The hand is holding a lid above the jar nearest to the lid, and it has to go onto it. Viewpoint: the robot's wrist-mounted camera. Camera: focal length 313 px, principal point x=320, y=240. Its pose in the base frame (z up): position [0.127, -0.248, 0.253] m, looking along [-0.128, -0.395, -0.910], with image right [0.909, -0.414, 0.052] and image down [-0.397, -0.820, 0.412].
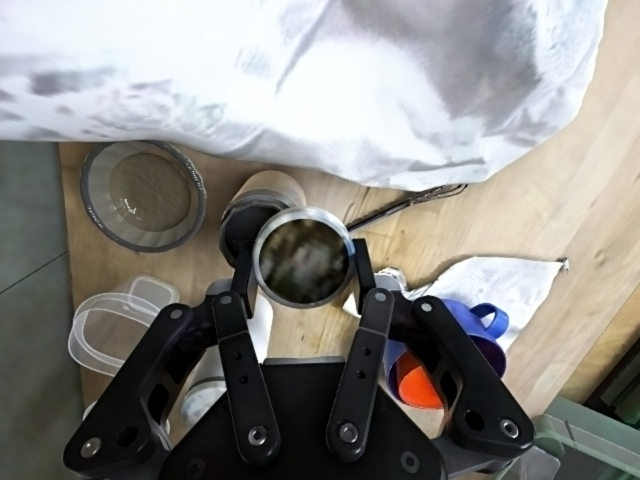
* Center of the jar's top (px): x=260, y=242
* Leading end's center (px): x=304, y=254
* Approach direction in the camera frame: [-0.05, -0.41, 0.91]
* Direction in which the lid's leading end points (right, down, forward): [-0.07, -0.32, 0.95]
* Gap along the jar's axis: 15 mm
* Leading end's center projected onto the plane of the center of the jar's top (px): x=304, y=243
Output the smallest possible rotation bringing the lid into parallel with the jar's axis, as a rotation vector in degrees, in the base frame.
[5, -3, 0]
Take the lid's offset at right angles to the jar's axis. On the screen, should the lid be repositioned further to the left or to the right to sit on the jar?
It should be repositioned further to the left.
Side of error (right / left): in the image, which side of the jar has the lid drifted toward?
Right
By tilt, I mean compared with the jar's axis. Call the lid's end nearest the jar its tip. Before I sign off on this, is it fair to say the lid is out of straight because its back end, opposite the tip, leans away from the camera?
No
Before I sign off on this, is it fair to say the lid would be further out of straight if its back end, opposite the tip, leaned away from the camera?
No
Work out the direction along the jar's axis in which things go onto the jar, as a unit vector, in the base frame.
[0.00, 0.00, -1.00]
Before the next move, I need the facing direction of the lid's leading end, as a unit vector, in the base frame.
[-0.05, -0.09, -0.99]
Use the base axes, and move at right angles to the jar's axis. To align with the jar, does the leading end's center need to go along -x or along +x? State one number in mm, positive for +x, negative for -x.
-23
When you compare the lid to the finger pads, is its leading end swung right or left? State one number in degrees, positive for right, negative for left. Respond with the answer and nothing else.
-1
